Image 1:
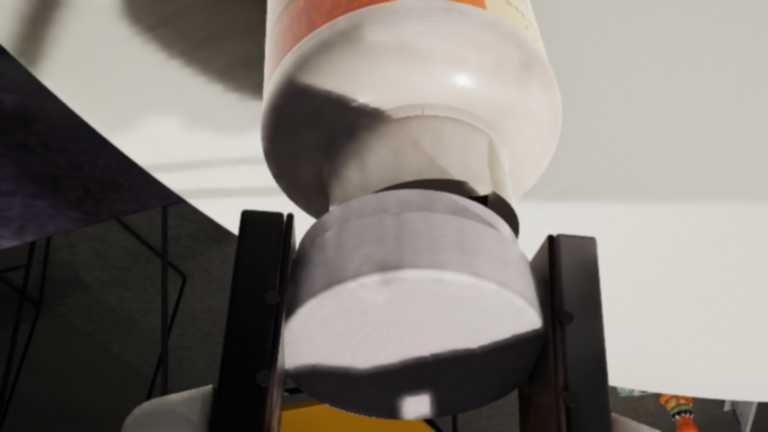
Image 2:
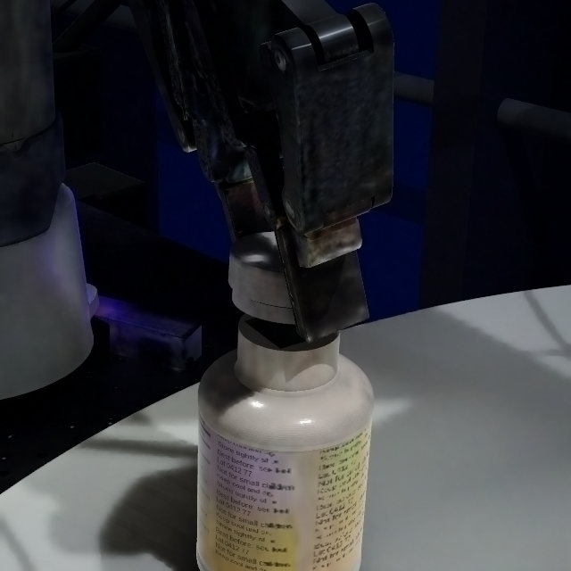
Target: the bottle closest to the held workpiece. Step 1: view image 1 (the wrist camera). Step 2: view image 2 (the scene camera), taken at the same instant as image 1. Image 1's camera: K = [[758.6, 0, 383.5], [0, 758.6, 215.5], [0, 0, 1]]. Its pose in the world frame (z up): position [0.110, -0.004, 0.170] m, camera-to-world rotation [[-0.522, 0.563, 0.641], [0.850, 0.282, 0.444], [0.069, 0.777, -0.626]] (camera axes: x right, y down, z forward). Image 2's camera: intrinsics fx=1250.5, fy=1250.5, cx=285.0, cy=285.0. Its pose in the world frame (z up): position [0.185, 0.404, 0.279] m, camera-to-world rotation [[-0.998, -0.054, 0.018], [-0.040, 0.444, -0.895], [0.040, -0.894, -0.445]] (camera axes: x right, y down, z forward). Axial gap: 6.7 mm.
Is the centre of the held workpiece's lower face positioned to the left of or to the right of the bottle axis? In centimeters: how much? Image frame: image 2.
left, 0.02 cm
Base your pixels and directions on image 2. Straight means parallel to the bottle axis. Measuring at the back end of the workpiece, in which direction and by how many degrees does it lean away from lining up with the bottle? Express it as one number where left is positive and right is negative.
-2°
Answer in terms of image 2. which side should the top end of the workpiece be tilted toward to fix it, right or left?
left
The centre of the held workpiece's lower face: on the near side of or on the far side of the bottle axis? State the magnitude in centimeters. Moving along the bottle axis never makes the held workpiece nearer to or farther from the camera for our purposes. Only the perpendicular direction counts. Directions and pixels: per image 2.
far side, 0.41 cm
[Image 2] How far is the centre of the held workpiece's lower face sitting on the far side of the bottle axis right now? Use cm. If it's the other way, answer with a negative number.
0.41
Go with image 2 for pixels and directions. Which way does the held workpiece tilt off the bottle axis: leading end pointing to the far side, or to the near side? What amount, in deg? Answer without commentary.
near side, 5°
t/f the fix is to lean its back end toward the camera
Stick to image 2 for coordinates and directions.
true
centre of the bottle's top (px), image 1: [425, 241]
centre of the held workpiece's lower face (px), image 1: [407, 268]
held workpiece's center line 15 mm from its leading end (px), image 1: [411, 347]
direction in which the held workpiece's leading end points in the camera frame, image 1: [-0.01, -0.73, 0.68]
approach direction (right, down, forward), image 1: [-0.07, -0.78, 0.63]
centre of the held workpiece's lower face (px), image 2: [290, 301]
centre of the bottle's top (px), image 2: [289, 326]
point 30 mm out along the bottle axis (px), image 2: [293, 238]
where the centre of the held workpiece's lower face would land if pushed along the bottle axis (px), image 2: [289, 320]
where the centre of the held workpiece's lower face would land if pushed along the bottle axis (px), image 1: [404, 235]
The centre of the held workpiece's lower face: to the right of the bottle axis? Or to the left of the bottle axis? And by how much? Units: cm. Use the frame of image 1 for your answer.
left, 0.34 cm
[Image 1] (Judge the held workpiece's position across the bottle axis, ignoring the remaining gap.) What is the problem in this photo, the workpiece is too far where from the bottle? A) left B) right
A
